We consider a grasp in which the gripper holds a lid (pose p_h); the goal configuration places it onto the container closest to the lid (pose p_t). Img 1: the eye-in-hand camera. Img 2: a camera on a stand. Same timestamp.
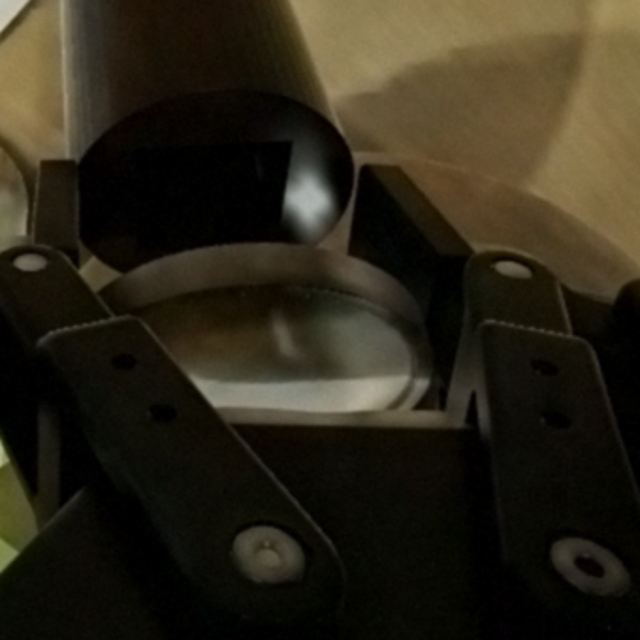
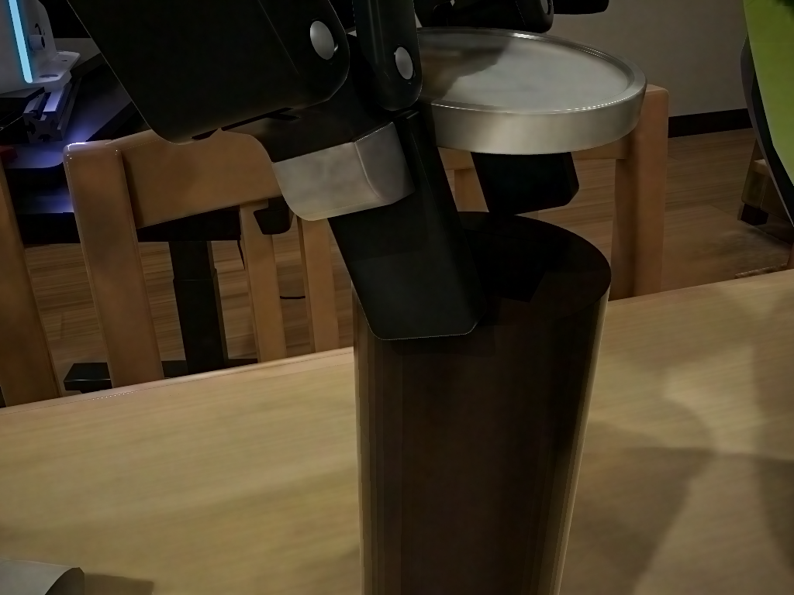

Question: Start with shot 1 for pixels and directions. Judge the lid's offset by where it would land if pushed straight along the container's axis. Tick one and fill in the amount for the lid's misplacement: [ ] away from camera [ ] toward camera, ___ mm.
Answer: Toward camera, 0.8 mm
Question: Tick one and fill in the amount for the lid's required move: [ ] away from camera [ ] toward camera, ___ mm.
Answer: Away from camera, 0.8 mm
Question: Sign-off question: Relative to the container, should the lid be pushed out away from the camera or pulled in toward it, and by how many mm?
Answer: Out away from the camera, 0.8 mm
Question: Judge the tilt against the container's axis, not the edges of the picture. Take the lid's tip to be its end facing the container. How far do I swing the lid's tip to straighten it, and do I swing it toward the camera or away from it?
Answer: 3°, away from the camera
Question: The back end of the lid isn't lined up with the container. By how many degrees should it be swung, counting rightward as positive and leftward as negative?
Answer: +3°
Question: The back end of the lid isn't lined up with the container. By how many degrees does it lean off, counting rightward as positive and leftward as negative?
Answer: -3°
